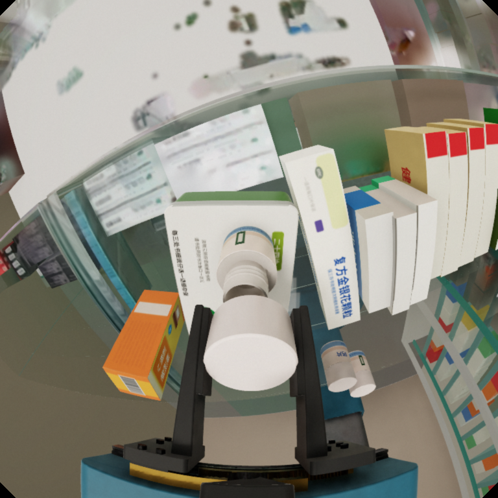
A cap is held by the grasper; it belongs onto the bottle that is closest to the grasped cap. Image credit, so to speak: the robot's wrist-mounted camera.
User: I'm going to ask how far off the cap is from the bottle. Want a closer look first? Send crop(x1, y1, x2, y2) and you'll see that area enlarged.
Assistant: crop(160, 250, 320, 410)
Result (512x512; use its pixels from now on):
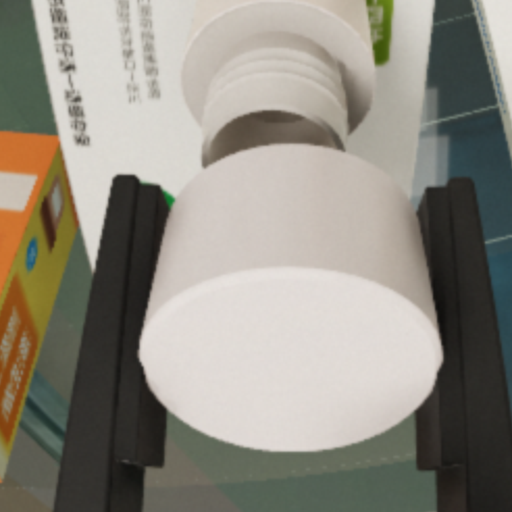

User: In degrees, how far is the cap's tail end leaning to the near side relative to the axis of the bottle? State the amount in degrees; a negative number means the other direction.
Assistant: 5

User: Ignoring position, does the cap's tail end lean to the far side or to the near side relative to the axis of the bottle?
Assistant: Near side

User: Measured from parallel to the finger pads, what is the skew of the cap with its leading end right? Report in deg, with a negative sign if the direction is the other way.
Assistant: 0

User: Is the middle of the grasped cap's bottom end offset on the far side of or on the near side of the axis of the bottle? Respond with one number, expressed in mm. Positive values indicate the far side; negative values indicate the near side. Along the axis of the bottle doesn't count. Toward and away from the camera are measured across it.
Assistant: 0.0

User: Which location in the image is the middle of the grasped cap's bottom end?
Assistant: [292, 245]

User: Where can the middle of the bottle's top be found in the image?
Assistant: [273, 161]

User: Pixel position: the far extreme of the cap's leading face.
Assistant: [288, 328]

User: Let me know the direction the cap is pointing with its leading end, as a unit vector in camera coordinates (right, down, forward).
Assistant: [0.02, -0.40, 0.92]

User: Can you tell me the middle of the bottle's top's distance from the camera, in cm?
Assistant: 13.6 cm

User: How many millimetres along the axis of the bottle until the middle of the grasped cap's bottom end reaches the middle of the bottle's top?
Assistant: 20.2 mm

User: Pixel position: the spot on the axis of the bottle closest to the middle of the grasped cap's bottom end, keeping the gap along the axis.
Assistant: [268, 244]

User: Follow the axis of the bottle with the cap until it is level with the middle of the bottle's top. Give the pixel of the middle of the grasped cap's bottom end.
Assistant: [294, 162]

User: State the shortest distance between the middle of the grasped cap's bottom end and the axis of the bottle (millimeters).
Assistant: 3.8 mm
